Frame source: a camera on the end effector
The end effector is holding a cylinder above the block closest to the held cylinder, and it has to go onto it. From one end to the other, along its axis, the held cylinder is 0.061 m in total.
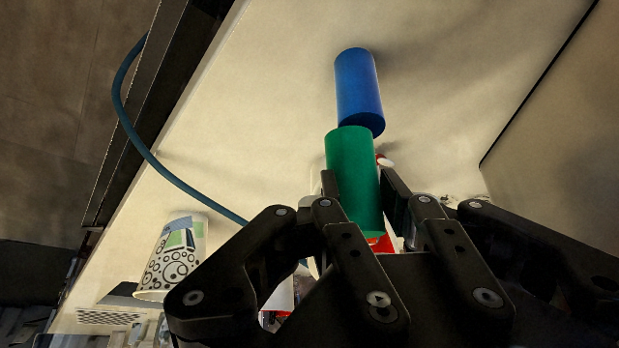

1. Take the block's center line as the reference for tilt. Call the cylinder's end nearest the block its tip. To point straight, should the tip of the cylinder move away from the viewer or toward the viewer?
away
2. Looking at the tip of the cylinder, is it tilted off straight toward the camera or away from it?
Toward
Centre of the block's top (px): (361, 128)
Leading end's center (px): (347, 137)
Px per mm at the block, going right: 1.6
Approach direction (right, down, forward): [0.00, -0.85, 0.53]
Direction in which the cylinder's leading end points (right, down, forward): [-0.05, -0.93, 0.35]
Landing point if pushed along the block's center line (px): (347, 130)
